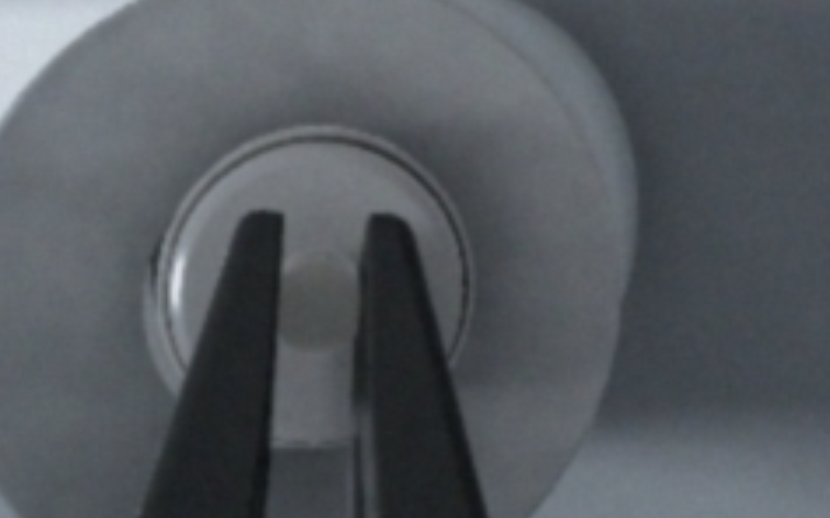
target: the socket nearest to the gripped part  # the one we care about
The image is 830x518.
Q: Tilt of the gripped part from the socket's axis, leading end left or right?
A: right

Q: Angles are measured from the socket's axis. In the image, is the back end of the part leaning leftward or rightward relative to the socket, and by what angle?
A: Leftward, 3°

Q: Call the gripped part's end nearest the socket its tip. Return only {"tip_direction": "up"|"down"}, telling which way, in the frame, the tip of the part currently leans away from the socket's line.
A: {"tip_direction": "down"}

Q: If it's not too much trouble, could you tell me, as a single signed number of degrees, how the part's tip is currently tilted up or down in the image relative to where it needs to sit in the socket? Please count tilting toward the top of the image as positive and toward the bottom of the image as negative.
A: -5°

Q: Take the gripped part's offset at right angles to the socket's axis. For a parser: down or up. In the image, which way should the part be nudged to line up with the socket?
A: down

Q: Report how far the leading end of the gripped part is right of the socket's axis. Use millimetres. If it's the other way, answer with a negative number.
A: +1.8

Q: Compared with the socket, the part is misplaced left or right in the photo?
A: Right

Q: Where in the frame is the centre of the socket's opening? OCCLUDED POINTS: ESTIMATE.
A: (294, 301)

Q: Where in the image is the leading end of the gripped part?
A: (316, 279)

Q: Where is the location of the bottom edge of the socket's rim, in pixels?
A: (295, 447)

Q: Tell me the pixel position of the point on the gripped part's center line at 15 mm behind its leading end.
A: (318, 304)

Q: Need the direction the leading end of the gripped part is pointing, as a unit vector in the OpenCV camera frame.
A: [-0.11, 0.07, 0.99]

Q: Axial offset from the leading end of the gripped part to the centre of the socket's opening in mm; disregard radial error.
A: Can't tell exactly from nearly end-on: probably 1 to 17 mm. A look from the side would settle it.

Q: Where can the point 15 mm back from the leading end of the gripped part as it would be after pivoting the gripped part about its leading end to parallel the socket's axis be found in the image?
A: (327, 320)

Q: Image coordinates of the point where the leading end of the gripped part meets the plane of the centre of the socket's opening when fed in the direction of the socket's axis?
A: (311, 261)
